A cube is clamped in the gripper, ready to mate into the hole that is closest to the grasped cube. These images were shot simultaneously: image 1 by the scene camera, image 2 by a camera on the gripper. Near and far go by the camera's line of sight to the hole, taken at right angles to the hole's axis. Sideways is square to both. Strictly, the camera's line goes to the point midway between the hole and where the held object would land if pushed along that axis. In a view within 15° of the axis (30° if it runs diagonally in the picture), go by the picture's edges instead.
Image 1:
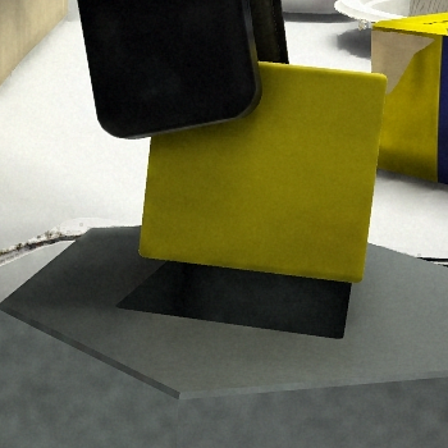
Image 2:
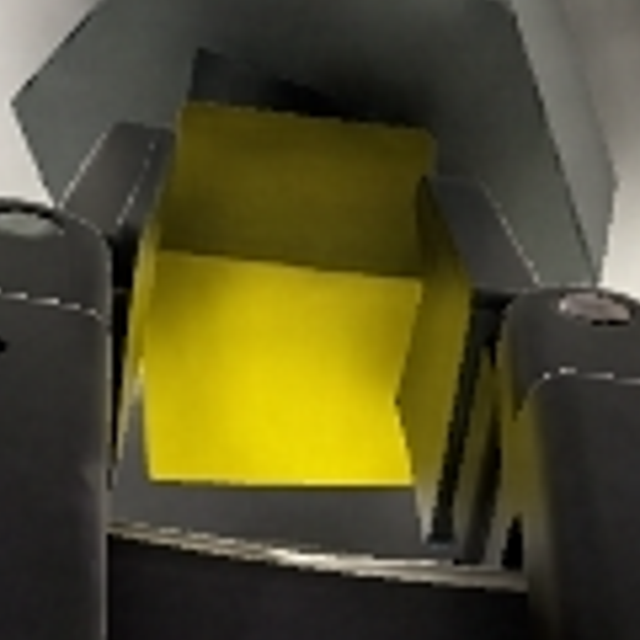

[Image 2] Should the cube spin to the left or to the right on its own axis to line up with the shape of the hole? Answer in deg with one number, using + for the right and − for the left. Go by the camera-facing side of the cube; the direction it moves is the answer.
8.9
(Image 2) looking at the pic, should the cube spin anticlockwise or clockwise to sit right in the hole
clockwise
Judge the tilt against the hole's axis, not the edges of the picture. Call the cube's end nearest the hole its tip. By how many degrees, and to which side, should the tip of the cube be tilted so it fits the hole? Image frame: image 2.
11.9° to the right
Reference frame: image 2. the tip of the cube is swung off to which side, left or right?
left
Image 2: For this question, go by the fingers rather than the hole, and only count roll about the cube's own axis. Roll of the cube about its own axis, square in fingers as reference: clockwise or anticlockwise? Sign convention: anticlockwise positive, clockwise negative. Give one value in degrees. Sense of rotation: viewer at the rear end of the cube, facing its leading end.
7.9
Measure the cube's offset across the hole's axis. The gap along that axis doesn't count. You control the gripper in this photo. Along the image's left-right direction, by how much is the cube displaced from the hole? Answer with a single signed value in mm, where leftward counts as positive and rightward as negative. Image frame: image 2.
-2.9 mm
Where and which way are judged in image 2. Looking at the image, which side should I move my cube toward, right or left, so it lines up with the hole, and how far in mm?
Left, 2.9 mm
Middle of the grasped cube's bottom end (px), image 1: (253, 258)
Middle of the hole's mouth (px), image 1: (247, 287)
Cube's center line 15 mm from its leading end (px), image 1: (264, 159)
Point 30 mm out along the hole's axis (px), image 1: (258, 89)
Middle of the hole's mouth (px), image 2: (289, 200)
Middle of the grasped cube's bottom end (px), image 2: (305, 223)
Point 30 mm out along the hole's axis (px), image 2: (200, 340)
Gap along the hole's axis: 3.7 mm
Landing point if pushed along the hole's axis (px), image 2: (314, 208)
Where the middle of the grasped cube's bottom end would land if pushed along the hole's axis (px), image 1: (252, 281)
